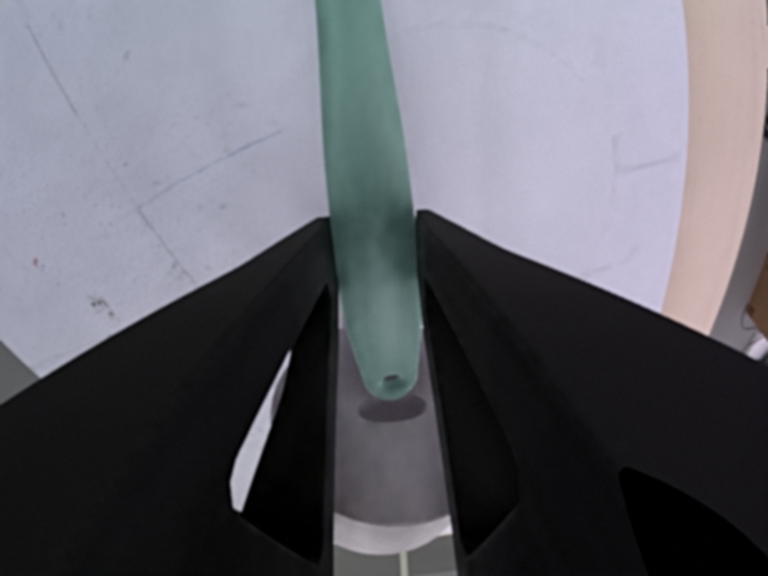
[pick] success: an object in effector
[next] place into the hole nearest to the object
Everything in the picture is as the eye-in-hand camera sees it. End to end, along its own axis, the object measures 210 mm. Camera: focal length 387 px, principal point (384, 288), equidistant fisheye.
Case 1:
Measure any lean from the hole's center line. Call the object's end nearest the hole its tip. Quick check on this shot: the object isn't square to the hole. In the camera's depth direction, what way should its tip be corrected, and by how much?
Away from the camera, 7°

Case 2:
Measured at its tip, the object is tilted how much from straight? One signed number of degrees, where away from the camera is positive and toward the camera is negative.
-7°

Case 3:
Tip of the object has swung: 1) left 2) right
2

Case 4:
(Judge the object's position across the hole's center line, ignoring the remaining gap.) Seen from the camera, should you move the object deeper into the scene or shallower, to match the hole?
Shallower
